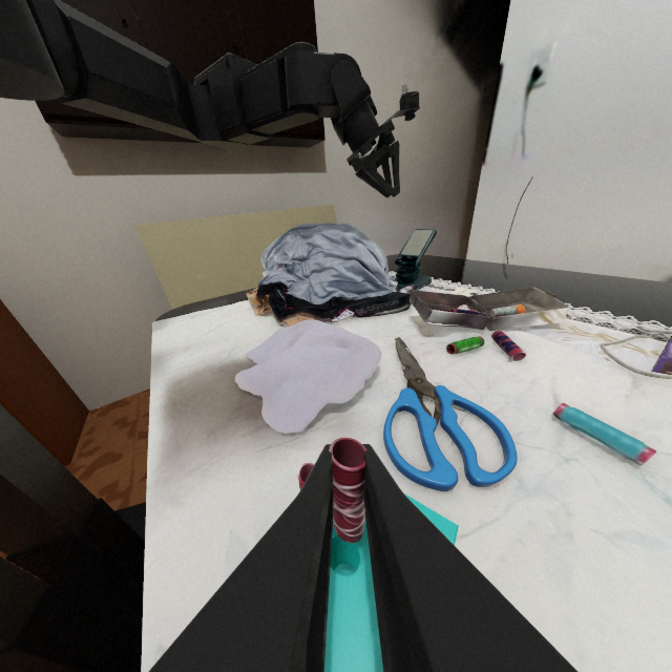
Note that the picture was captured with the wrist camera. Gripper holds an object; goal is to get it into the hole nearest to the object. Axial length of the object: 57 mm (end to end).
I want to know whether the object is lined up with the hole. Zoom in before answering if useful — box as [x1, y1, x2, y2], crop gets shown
[260, 440, 430, 610]
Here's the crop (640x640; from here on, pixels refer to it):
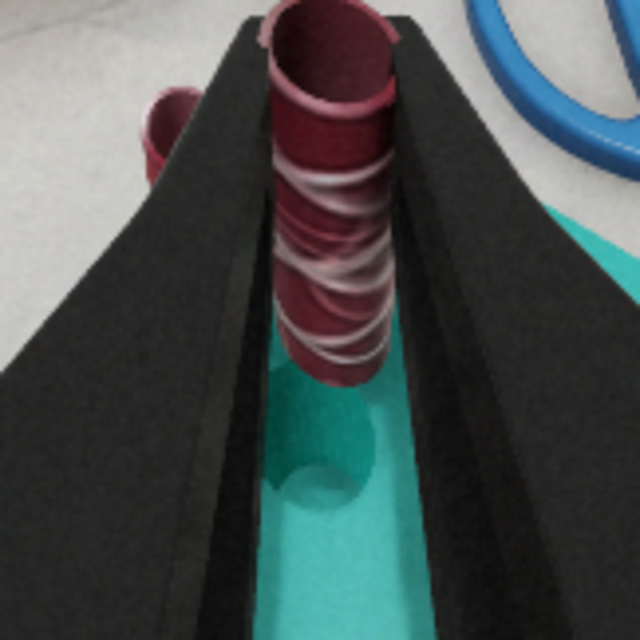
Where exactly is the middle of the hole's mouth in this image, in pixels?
(311, 431)
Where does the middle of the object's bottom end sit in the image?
(332, 323)
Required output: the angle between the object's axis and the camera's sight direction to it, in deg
23 deg
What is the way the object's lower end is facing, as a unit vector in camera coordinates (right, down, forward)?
[0.03, 0.88, 0.48]
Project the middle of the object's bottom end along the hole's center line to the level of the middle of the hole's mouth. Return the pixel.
(336, 362)
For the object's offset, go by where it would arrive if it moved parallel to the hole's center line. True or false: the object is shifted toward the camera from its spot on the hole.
False
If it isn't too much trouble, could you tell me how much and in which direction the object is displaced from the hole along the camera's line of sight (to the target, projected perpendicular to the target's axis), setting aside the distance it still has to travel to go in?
6.8 mm away from the camera
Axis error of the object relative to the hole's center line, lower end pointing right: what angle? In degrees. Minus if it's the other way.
-3
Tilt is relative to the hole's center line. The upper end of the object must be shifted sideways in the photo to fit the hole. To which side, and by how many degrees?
Left, 3°
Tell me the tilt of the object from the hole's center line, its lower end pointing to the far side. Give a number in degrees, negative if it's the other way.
1
